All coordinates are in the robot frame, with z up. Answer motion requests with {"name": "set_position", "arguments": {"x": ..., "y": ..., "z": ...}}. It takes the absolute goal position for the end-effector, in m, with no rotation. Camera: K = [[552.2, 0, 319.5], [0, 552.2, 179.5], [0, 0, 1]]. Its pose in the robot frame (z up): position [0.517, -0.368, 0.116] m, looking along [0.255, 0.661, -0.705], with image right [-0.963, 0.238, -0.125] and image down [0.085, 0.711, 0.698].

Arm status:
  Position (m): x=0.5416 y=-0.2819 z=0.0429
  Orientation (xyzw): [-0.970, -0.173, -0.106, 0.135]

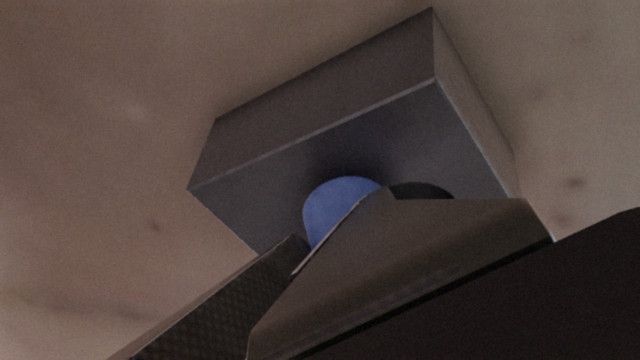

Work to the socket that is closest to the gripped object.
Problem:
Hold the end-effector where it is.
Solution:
{"name": "set_position", "arguments": {"x": 0.5416, "y": -0.2819, "z": 0.0429}}
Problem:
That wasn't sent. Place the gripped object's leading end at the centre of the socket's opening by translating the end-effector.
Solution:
{"name": "set_position", "arguments": {"x": 0.5275, "y": -0.2741, "z": 0.0382}}
